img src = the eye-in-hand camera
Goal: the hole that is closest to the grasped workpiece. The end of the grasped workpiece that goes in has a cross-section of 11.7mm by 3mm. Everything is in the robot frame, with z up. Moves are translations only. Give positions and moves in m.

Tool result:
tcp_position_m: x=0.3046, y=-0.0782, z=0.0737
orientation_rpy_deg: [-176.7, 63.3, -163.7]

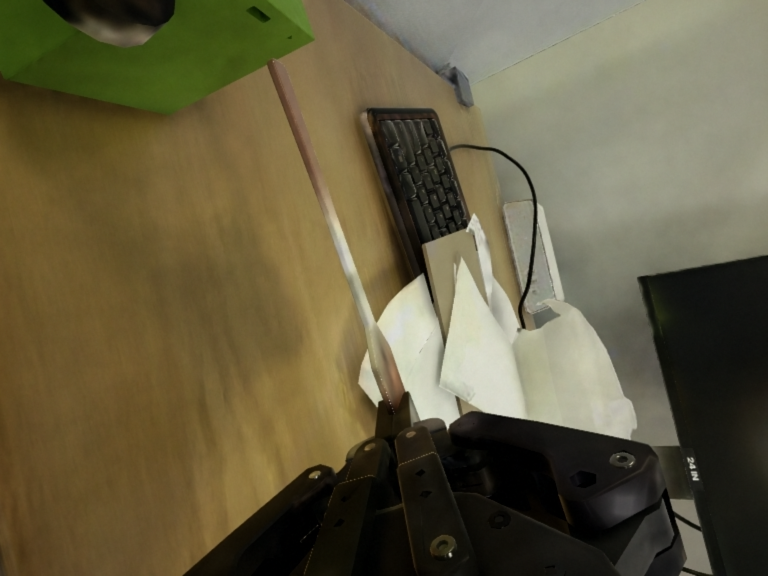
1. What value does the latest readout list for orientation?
[-176.7, 63.3, -163.7]
